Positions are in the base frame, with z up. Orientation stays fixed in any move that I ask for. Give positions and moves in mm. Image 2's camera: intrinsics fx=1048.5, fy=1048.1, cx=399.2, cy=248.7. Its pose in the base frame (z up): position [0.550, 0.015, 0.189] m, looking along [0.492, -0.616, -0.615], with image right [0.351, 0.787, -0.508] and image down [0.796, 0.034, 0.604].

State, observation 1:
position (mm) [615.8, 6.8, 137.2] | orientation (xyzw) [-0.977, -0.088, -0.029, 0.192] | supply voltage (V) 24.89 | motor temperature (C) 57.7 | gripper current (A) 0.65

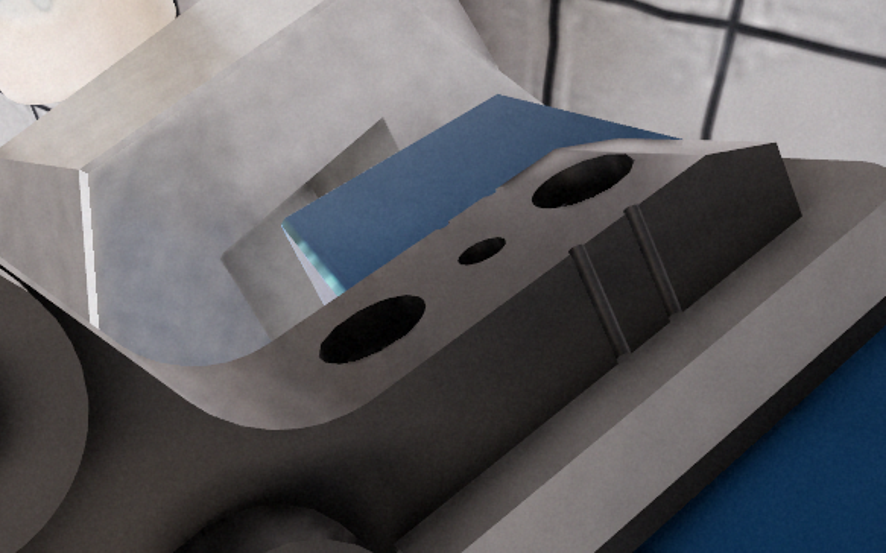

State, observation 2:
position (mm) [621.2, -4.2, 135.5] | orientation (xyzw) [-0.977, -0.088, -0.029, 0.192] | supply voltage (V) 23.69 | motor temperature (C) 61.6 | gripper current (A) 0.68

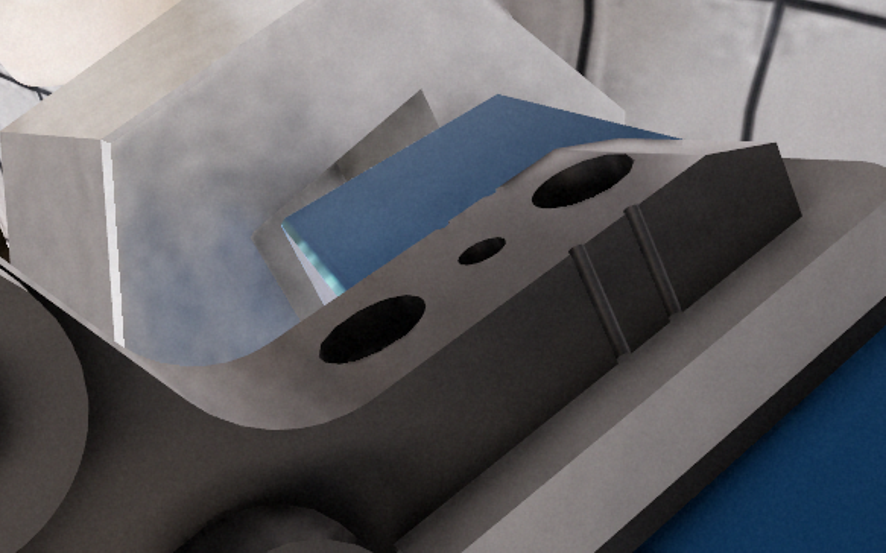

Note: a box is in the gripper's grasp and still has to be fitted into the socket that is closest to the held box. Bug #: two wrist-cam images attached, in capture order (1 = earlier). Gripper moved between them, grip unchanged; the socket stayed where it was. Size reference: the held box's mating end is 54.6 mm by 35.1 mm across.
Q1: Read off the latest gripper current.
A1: 0.68 A
